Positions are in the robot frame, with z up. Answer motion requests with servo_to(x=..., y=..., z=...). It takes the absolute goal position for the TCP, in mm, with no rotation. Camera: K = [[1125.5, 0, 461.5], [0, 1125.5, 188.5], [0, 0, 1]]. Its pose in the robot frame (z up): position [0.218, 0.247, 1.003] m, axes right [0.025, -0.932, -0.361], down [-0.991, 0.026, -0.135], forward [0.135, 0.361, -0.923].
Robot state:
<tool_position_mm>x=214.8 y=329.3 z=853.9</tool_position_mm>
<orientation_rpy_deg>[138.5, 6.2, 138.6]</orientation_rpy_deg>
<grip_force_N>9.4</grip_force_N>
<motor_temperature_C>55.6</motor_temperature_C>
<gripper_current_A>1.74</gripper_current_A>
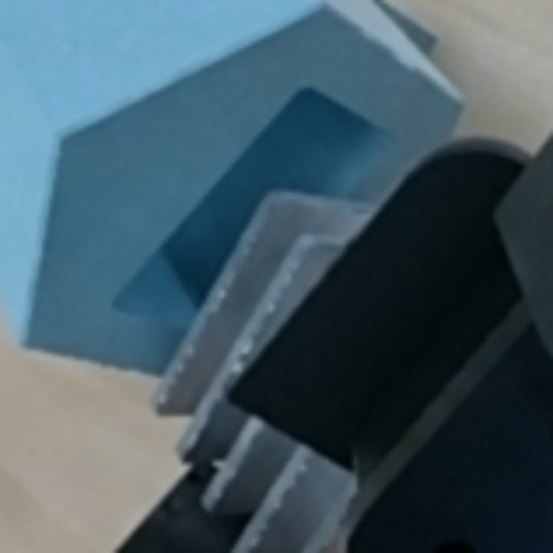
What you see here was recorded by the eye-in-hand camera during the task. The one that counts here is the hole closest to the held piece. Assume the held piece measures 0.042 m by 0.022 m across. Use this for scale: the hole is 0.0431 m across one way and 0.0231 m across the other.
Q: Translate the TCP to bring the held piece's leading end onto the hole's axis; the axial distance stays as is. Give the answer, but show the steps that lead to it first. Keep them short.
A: Now at x=214.8 y=329.3 z=853.9
Move by x=9.8 y=-6.2 z=10.0
x: 214.8 + 9.8 = 224.6
y: 329.3 - 6.2 = 323.1
z: 853.9 + 10.0 = 863.9
=> servo_to(x=224.6, y=323.1, z=863.9)

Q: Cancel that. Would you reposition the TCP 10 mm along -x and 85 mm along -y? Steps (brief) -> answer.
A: Now at x=214.8 y=329.3 z=853.9
Move by x=-10.0 y=-85.0 z=0.0
x: 214.8 - 10.0 = 204.8
y: 329.3 - 85.0 = 244.3
z: 853.9 + 0.0 = 853.9
=> servo_to(x=204.8, y=244.3, z=853.9)
